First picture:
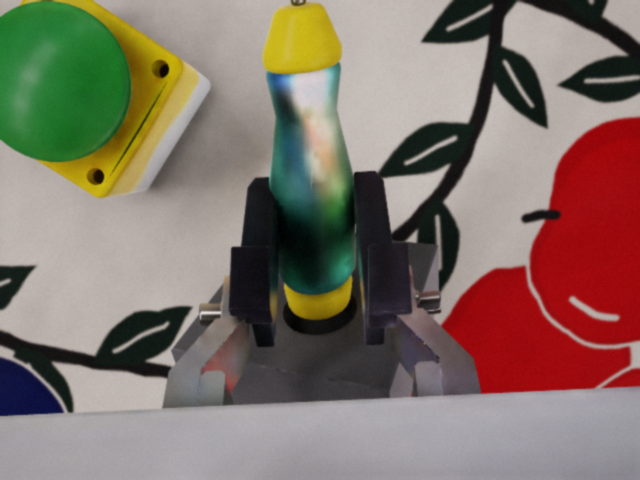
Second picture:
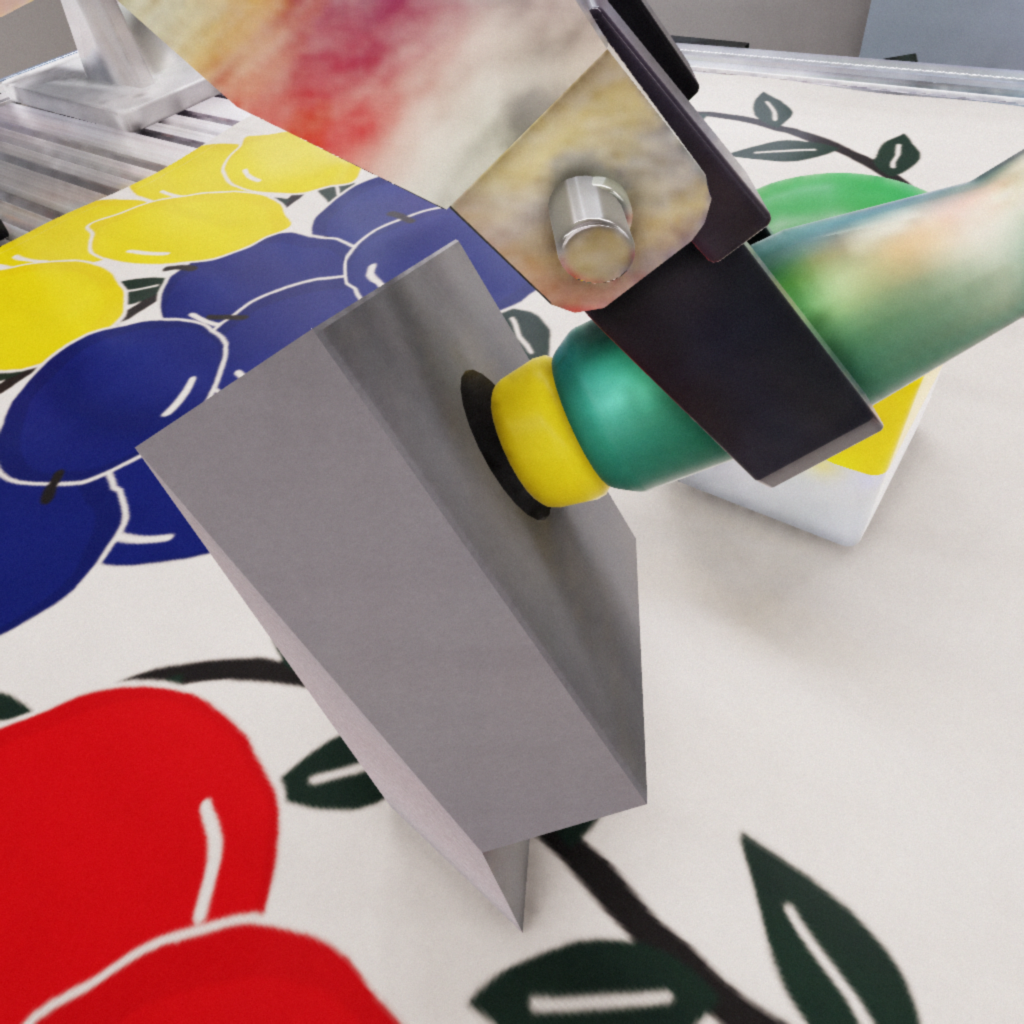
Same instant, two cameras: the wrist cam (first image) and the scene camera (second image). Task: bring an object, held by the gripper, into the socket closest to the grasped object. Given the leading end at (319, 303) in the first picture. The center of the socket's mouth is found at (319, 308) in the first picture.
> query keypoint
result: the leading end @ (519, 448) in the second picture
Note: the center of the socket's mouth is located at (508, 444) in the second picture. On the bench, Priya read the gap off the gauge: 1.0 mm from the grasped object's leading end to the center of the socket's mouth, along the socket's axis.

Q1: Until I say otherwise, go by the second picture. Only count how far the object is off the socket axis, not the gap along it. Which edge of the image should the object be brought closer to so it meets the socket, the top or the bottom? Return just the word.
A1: top

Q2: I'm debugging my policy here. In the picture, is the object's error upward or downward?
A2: Downward

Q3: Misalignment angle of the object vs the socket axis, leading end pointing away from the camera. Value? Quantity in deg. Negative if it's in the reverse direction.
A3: -1

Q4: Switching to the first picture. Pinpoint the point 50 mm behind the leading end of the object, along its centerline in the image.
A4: (303, 180)

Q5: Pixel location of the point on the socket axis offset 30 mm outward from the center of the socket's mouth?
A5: (309, 241)

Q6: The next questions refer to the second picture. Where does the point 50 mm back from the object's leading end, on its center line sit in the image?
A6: (815, 313)

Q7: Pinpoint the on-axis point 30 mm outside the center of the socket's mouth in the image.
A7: (672, 358)

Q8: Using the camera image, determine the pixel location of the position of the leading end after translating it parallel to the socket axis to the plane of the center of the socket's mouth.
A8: (514, 451)

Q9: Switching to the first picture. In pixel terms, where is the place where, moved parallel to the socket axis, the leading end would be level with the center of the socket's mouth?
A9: (320, 305)
